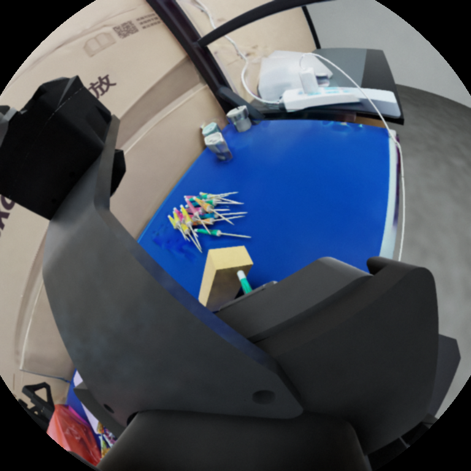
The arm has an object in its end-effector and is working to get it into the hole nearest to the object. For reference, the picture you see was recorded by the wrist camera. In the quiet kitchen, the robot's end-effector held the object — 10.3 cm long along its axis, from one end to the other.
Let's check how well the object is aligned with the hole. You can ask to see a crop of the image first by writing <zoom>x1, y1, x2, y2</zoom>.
<zoom>180, 230, 280, 330</zoom>
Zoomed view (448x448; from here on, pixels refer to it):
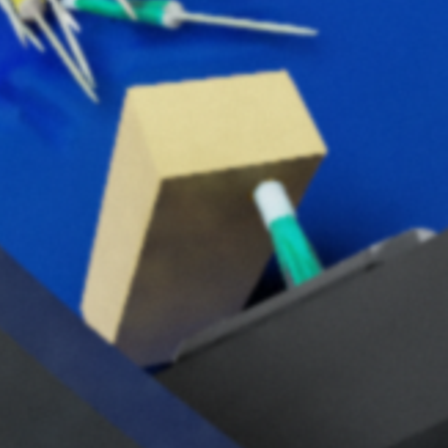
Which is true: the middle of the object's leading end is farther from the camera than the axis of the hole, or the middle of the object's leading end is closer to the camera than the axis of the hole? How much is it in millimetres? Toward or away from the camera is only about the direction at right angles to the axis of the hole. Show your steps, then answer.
Leading end at (266, 186), hole at (266, 190)
Gap along the axis ≈ 1.8 mm
Pushed straight in, it lands at (262, 178)
Its miss has a component of 12.9 px closer to the camera
Scale that way ≈ 2.6 px/mm
Offset = 12.9 / 2.6 = 5.0 mm
=> Closer, 5.0 mm
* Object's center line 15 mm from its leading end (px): (296, 256)
